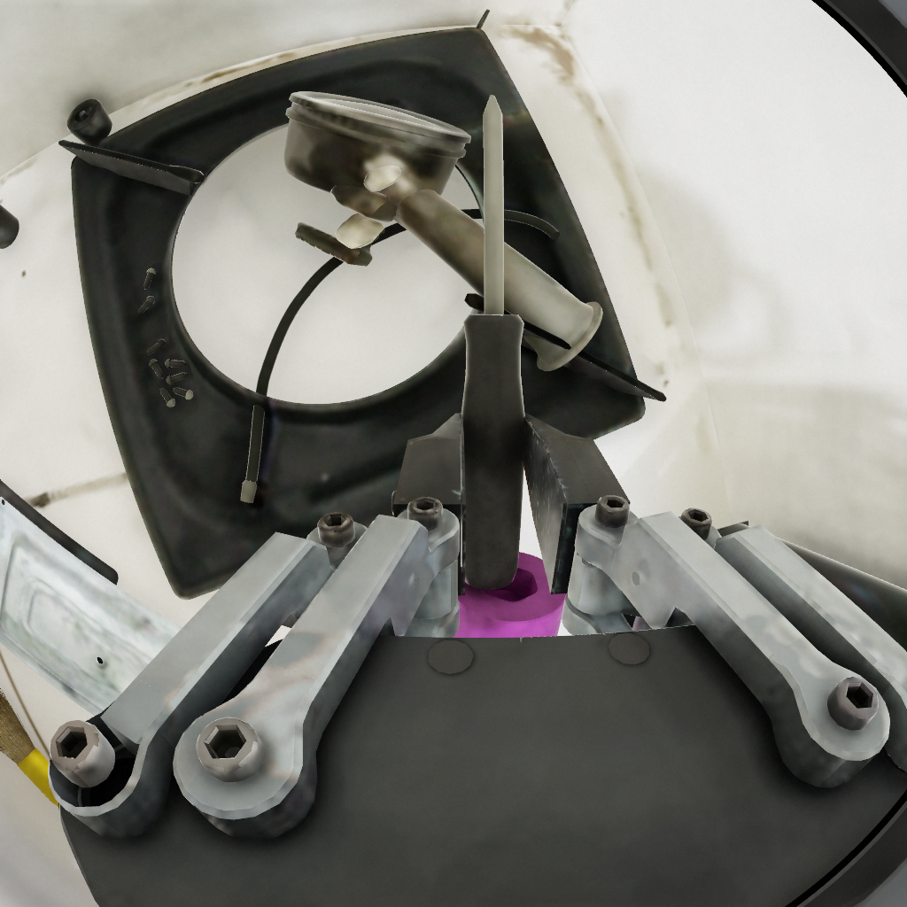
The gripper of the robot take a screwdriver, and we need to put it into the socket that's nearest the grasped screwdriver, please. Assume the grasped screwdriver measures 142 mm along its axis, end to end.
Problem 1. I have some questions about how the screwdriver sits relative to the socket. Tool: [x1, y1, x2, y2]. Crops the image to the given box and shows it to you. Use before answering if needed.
[340, 340, 670, 670]
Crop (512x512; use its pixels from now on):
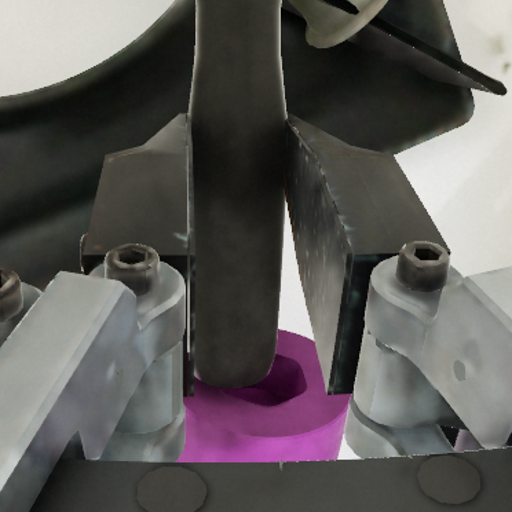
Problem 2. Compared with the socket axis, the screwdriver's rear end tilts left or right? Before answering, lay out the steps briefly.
Leading end at (229, 371)
50 mm back along its center line: (236, 131)
If it were straight, that would be at (251, 137)
The difference has a component of 16.1 px left
At about 5.71 px/mm, that's 16.1 / 5.71 = 2.8 mm
Its rear end leans asin(2.8 / 50) = 3° that way, so its leading end points right
Answer: Left
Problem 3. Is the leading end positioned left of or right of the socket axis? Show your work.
Leading end at (229, 371), socket at (261, 376)
Gap along the axis ≈ 1.2 mm
Pushed straight in, it lands at (229, 375)
Its miss has a component of 32.2 px left
Scale that way ≈ 4.89 px/mm
Offset = 32.2 / 4.89 = 6.6 mm
Answer: Left
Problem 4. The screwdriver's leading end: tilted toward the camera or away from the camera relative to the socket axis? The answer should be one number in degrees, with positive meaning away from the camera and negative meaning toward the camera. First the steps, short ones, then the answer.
If it were straight, the screwdriver would be seen about 53° from end-on
It's seen about 56° from end-on
Its rear end leans 56 - 53 = 3° away from the camera, so its leading end points toward the camera
Answer: -3
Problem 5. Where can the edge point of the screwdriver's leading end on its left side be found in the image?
(189, 368)
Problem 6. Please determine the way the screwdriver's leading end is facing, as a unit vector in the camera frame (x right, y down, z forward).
[0.00, 0.95, 0.31]
